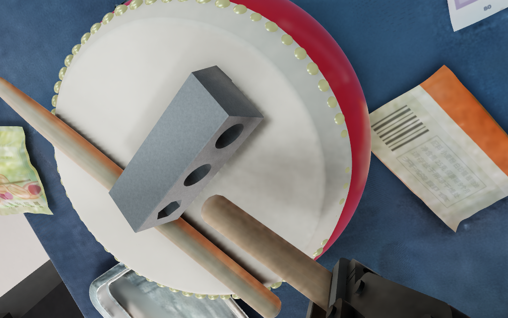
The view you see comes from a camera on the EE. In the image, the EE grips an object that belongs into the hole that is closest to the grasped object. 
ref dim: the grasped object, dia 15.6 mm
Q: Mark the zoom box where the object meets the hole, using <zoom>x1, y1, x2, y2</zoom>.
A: <zoom>140, 108, 350, 318</zoom>
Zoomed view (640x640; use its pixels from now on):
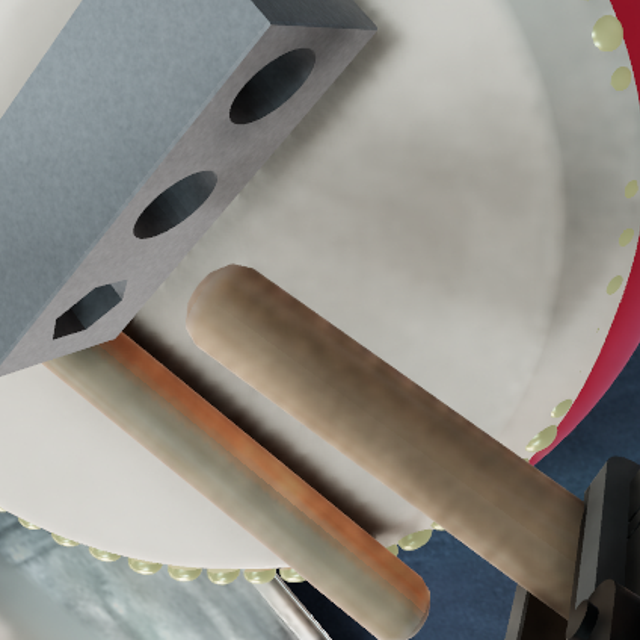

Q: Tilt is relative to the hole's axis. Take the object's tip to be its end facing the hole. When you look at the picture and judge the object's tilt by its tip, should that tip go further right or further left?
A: The tip should go further right.

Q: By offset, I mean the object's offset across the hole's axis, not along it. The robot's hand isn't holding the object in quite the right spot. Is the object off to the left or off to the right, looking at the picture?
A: It's off to the left.

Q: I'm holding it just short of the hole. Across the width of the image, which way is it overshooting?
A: To the left.

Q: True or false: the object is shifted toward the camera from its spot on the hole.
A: True

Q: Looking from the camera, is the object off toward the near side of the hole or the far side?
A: Near side

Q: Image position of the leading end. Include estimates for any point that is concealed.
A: (202, 290)

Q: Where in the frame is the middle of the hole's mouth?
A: (176, 205)

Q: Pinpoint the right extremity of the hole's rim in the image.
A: (216, 174)

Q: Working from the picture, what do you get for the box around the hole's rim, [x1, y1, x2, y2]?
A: [133, 170, 217, 238]

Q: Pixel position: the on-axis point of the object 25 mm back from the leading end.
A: (323, 378)

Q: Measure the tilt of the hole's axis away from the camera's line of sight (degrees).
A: 69.6

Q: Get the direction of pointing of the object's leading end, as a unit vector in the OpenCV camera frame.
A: [-0.81, -0.53, 0.23]

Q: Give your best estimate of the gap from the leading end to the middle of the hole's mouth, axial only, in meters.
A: 0.0157

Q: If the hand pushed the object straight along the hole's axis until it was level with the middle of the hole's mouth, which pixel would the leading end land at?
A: (148, 219)
